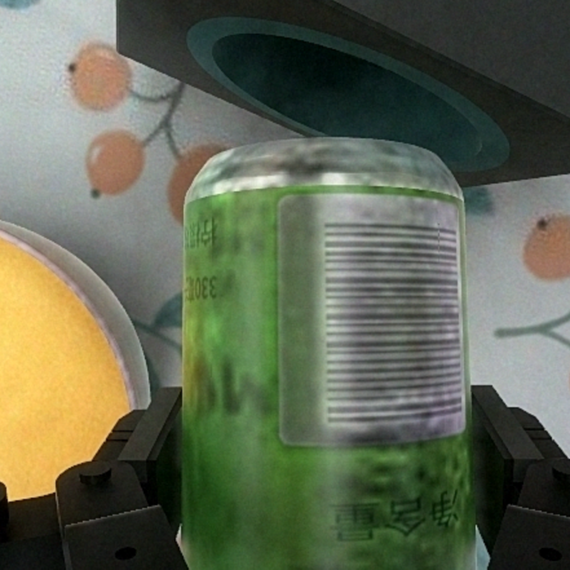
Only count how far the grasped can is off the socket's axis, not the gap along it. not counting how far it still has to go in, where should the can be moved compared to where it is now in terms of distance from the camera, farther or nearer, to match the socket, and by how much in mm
nearer, 2.5 mm

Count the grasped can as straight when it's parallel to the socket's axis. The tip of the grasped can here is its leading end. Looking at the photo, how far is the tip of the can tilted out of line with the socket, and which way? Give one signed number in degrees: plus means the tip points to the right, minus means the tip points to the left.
-21°

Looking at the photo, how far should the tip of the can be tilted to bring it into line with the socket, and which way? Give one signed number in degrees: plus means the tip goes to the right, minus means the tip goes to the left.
21°

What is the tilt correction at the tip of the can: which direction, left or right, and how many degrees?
Right, 21°

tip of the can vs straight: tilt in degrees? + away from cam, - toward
+2°
